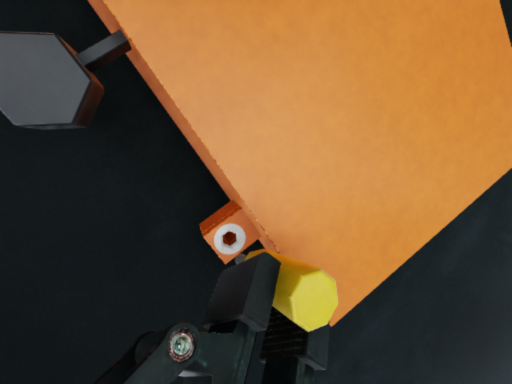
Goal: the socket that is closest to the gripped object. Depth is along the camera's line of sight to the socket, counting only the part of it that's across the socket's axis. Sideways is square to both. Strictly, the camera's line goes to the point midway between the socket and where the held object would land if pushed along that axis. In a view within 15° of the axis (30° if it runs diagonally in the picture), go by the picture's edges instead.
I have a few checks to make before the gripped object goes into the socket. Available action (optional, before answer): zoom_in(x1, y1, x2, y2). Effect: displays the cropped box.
zoom_in(200, 200, 300, 300)
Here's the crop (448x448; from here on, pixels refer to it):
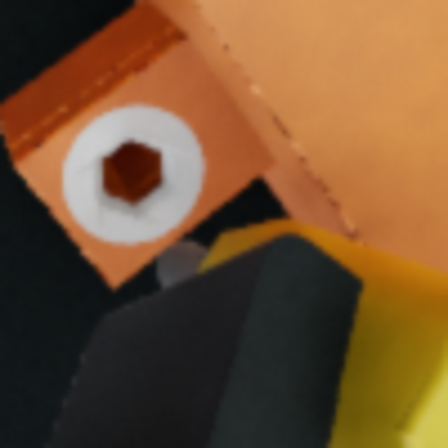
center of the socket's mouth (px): x=134, y=175
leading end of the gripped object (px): x=167, y=259
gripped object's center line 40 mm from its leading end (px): x=374, y=371
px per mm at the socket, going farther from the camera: 8.9
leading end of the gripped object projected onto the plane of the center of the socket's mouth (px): x=144, y=218
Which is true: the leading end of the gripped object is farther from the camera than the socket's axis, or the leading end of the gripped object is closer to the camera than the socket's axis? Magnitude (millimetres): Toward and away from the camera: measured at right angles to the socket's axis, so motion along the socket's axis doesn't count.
farther, 4.7 mm
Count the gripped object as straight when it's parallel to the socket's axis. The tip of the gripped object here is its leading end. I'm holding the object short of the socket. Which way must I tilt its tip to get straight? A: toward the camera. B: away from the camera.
A
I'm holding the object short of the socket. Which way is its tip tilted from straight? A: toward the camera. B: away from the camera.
B
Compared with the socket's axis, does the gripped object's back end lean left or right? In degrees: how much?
right, 12°
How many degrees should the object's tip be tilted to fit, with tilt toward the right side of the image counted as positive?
12°
